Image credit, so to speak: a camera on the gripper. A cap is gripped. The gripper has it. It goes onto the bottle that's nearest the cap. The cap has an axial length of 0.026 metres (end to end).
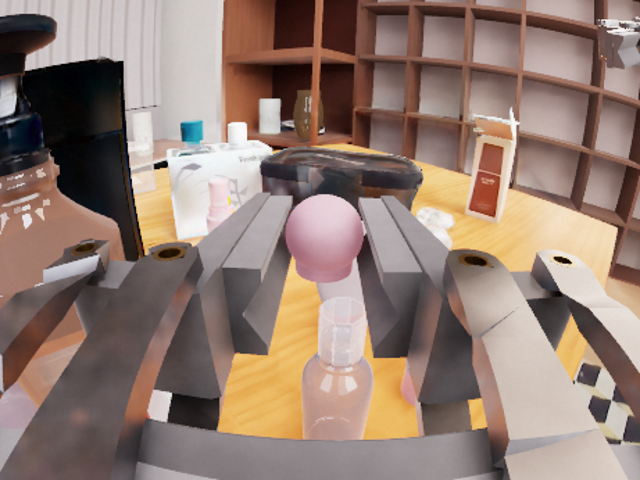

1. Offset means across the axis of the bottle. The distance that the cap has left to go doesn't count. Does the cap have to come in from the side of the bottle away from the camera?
Yes
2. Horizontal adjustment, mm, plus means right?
7.7 mm
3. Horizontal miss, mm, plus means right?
-7.7 mm
